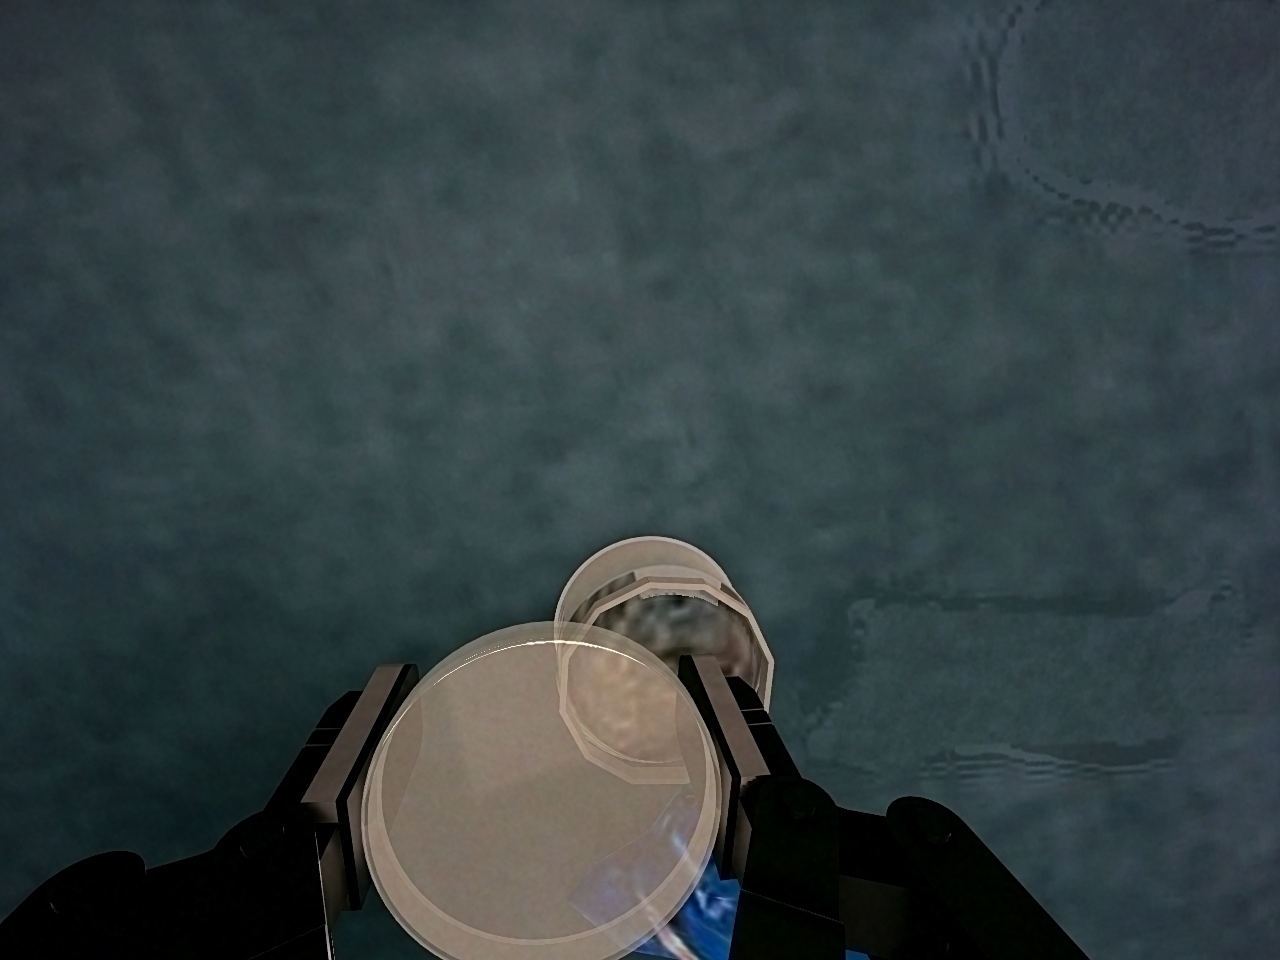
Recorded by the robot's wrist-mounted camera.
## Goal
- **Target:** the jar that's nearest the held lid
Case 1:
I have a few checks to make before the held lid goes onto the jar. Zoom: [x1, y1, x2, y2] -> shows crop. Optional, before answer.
[100, 290, 770, 960]
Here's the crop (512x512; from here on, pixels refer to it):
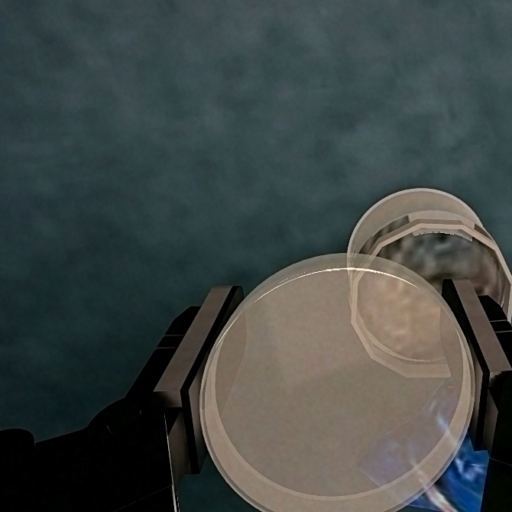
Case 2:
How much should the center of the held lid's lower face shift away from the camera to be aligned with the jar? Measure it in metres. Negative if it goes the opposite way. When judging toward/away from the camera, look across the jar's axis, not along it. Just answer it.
0.0042
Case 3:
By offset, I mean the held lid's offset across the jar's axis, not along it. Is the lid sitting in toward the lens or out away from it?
in
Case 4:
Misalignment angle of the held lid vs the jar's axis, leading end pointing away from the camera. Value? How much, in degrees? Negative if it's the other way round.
6
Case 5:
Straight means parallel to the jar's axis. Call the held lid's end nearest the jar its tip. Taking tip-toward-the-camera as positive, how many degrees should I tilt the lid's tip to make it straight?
6 degrees
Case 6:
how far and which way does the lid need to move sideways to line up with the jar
26.7 mm right
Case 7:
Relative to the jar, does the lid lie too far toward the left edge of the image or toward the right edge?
It lies too far toward the left edge.
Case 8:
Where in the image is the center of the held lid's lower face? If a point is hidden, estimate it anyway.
(343, 378)
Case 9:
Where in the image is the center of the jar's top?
(434, 302)
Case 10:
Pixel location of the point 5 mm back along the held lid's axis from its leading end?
(342, 391)
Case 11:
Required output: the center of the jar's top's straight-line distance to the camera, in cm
14.8 cm
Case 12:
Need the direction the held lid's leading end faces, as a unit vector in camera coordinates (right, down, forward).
[-0.12, -0.05, 0.99]
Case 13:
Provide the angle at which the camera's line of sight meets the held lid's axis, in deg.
30°
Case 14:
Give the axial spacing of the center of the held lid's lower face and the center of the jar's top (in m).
0.0331 m
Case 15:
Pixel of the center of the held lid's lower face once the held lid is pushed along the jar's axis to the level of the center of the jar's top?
(346, 306)
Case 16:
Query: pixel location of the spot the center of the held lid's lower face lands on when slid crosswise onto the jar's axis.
(458, 371)
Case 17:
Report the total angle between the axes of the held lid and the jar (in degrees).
6°
